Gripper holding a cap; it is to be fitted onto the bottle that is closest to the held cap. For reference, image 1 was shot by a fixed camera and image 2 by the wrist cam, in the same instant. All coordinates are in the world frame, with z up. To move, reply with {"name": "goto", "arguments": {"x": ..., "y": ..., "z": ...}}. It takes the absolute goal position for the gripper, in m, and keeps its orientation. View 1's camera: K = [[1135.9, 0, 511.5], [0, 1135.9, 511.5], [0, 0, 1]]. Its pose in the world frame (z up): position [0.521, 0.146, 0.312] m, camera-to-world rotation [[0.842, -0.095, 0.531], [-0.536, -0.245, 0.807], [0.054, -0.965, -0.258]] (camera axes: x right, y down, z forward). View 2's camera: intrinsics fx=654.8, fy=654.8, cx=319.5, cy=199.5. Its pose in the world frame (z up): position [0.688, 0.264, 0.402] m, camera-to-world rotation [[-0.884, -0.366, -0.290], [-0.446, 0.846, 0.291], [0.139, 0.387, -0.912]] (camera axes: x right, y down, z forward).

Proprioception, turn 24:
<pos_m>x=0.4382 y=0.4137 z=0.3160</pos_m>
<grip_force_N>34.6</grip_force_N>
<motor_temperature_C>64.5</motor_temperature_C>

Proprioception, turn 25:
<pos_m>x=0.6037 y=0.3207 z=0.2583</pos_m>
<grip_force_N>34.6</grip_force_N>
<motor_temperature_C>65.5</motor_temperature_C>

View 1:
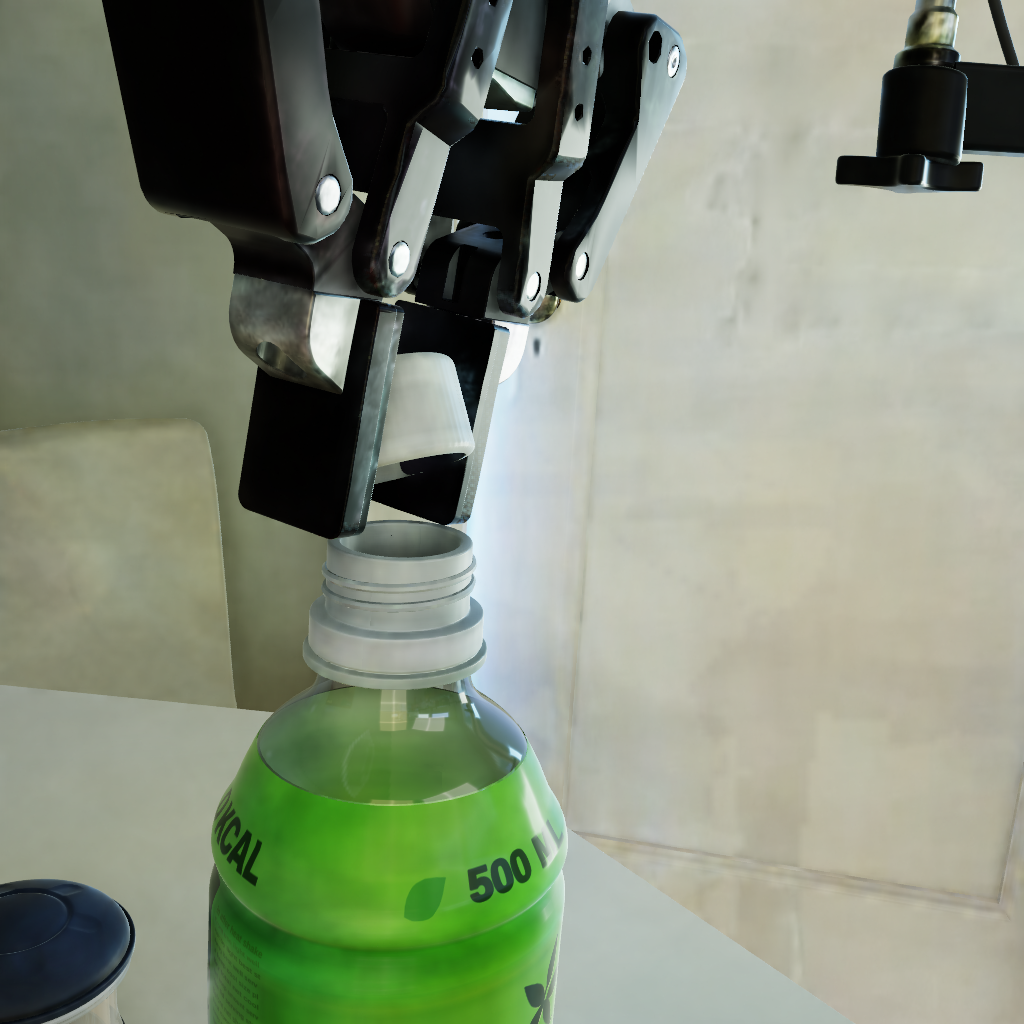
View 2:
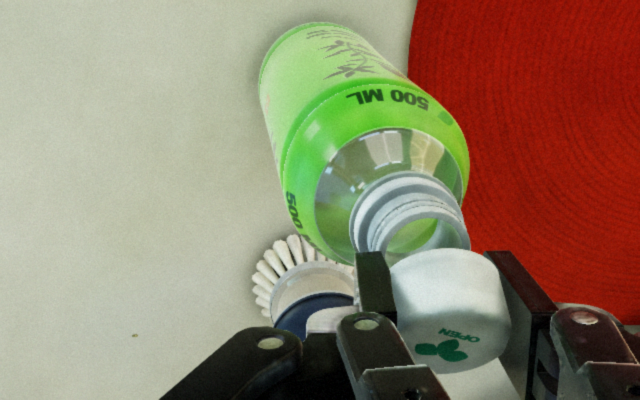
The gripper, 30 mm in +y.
{"name": "goto", "arguments": {"x": 0.6037, "y": 0.3507, "z": 0.2583}}

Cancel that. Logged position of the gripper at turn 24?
x=0.4382 y=0.4137 z=0.3160
